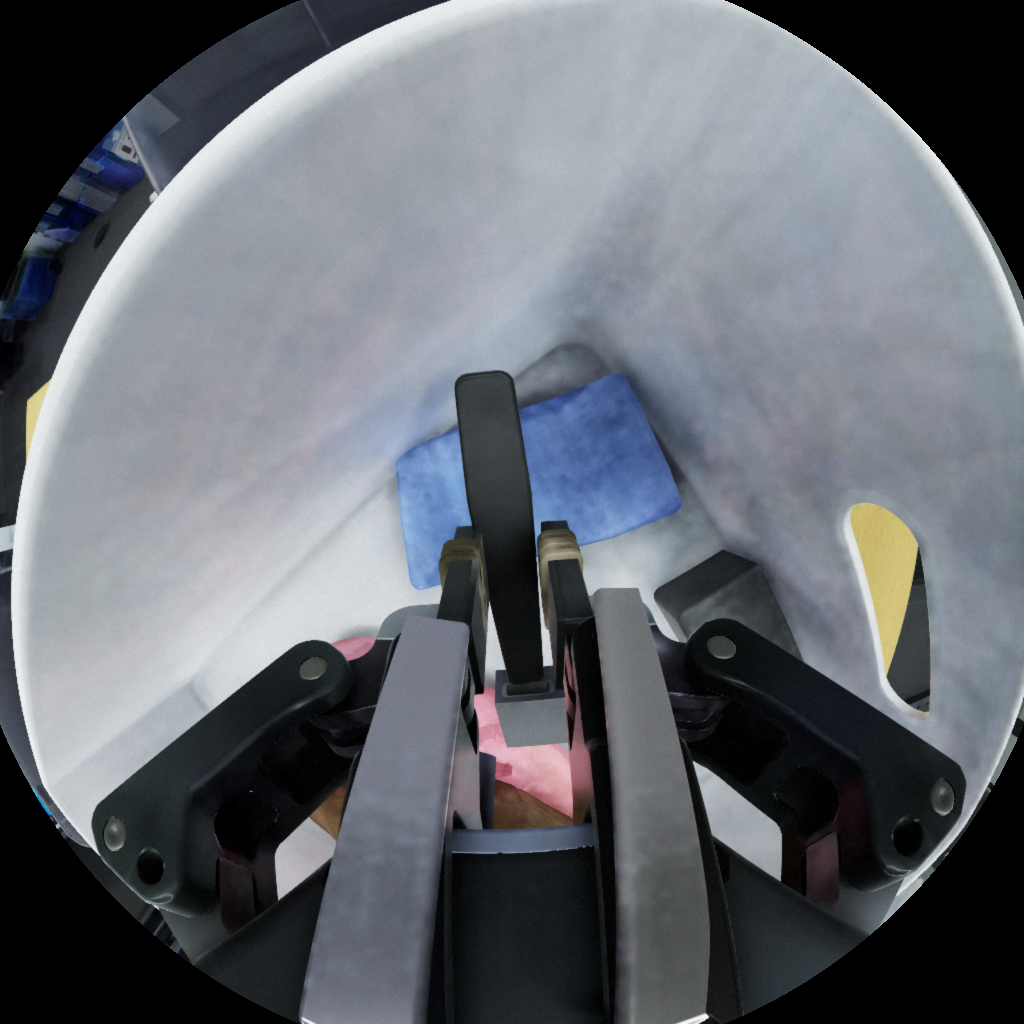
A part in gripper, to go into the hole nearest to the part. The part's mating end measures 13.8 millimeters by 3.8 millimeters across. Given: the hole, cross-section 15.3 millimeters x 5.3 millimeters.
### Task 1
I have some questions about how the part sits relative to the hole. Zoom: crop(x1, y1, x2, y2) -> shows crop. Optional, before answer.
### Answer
crop(440, 570, 590, 720)
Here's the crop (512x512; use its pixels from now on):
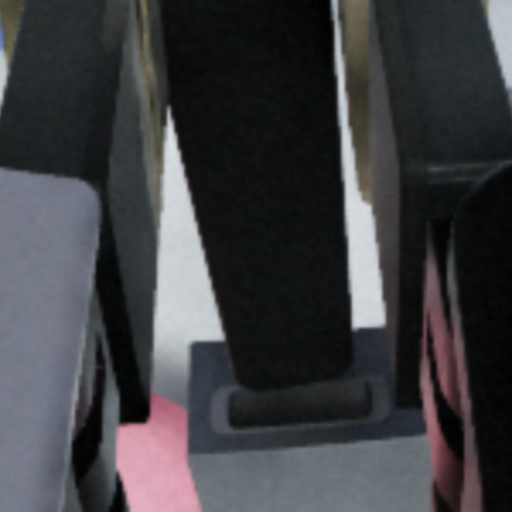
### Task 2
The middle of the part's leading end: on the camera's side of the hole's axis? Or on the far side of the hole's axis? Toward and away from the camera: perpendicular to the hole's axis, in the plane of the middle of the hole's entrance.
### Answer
far side
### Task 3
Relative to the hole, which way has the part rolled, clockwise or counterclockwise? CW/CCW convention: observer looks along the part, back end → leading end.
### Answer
counterclockwise
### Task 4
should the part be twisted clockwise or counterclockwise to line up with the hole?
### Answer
clockwise
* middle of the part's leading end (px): (296, 376)
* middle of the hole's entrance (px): (299, 404)
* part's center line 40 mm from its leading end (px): (258, 105)
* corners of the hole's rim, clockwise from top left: (227, 390), (370, 378), (374, 417), (227, 429)
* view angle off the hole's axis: 35°
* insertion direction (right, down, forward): [0.11, 0.88, 0.47]
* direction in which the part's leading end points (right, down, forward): [0.11, 0.87, 0.48]
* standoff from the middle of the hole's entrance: 1.7 mm
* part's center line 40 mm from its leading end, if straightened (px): (256, 100)
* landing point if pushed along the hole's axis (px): (298, 385)
